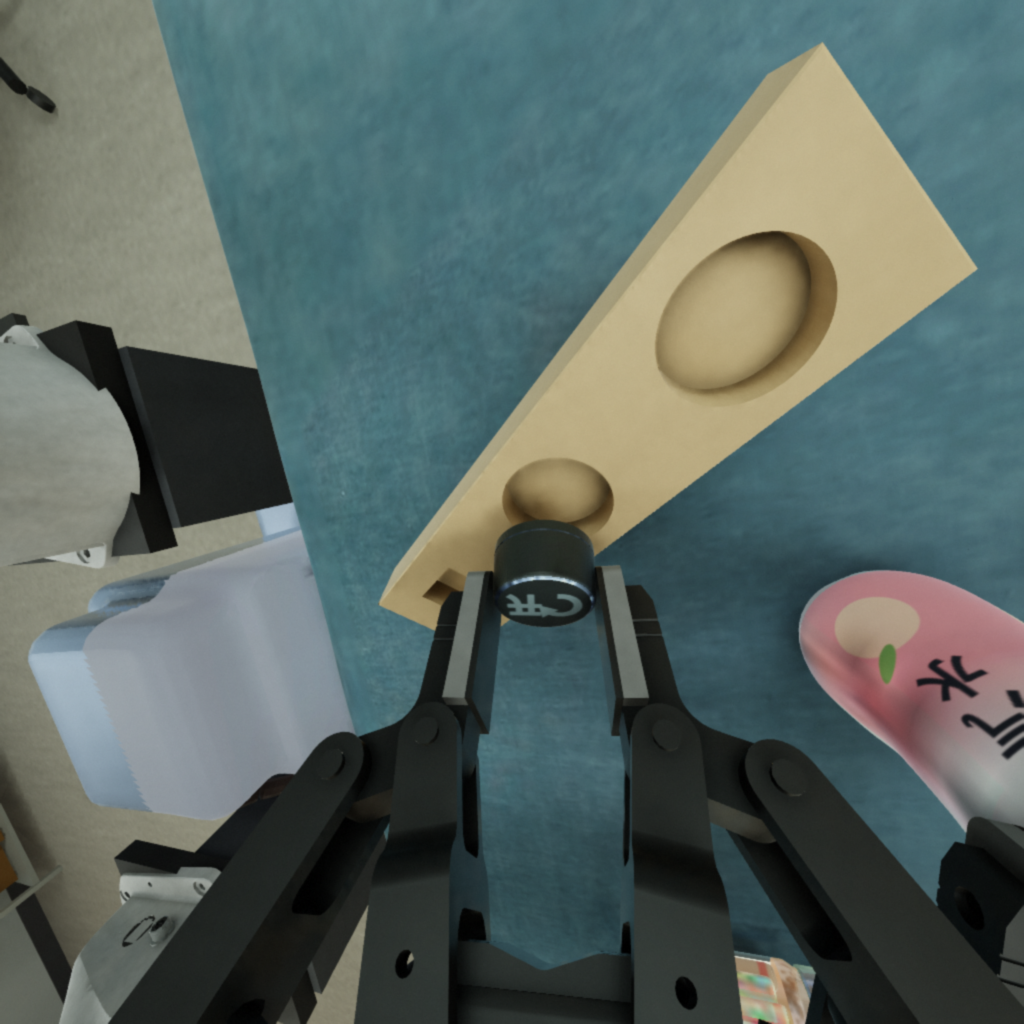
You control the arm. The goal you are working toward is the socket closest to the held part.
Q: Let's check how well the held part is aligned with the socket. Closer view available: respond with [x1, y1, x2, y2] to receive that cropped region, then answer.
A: [440, 380, 690, 630]
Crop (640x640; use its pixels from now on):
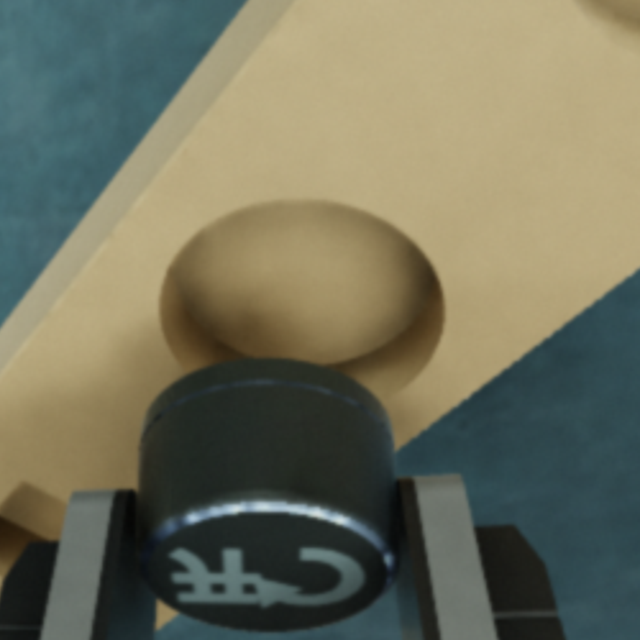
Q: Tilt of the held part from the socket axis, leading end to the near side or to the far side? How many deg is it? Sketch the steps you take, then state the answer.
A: If it were straight, the held part would be seen about 46° from end-on
It's seen about 53° from end-on
Its tail end leans 53 - 46 = 7° to the far side, so its leading end points to the near side
Final answer: 7° to the near side
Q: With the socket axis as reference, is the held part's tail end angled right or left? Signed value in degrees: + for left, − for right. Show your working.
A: Leading end at (265, 438)
10 mm back along its center line: (266, 507)
If it were straight, that would be at (260, 501)
The difference has a component of 6.2 px right
At about 8.69 px/mm, that's 6.2 / 8.69 = 0.7 mm
Its tail end leans asin(0.7 / 10) = 4° that way, so its leading end points left
Final answer: -4
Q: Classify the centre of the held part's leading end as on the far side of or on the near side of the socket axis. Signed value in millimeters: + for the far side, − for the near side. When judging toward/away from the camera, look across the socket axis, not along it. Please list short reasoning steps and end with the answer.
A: Leading end at (265, 438), socket at (299, 319)
Gap along the axis ≈ 14.2 mm
Pushed straight in, it lands at (271, 361)
Its miss has a component of 43.5 px to the far side
Scale that way ≈ 5.79 px/mm
Offset = 43.5 / 5.79 = 7.5 mm
Final answer: +7.5
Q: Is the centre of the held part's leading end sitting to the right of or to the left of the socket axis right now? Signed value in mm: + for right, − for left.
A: -3.2
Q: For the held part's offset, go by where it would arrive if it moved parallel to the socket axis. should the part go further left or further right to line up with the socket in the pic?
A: further right
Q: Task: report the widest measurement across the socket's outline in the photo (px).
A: 286
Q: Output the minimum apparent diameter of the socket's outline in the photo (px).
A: 220
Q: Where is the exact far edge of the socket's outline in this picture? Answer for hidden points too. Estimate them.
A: (291, 419)
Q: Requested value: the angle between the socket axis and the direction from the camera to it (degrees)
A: 39
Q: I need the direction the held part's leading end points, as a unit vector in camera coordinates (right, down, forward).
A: [0.05, -0.73, 0.68]
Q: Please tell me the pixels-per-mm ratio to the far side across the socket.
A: 6.0
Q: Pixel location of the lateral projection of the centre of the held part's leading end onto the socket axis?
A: (295, 396)
